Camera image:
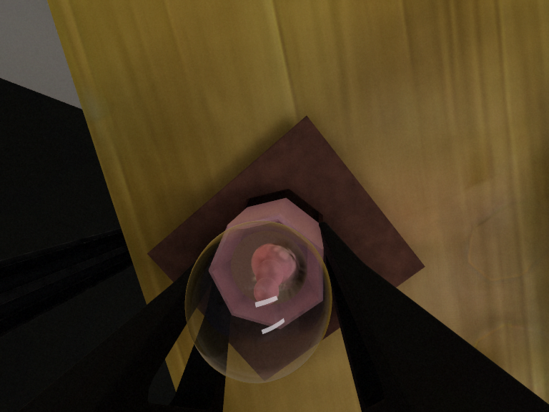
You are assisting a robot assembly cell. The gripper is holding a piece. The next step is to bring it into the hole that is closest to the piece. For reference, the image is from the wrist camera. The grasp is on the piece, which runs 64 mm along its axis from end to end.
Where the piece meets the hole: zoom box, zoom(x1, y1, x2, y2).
zoom(140, 152, 400, 412)
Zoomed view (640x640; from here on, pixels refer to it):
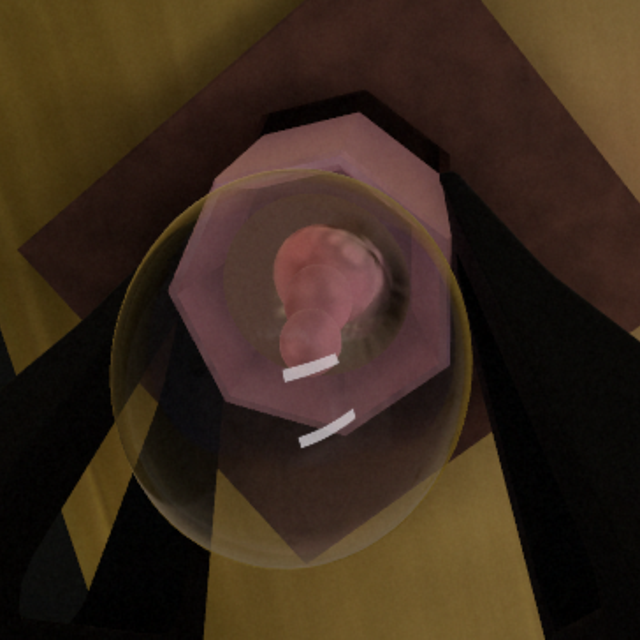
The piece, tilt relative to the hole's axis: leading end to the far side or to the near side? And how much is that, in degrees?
0 degrees
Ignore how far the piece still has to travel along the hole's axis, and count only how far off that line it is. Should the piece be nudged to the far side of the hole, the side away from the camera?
No
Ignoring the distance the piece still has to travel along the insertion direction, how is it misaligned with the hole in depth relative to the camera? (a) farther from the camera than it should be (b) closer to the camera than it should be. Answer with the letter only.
a
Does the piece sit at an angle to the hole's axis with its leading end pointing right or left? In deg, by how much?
right, 5 degrees
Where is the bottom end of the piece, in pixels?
[336, 221]
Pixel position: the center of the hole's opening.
[340, 208]
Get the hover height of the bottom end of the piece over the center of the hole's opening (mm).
2.4 mm
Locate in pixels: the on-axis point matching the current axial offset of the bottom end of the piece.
[339, 211]
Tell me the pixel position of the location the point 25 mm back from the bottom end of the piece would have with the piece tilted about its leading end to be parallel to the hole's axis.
[334, 268]
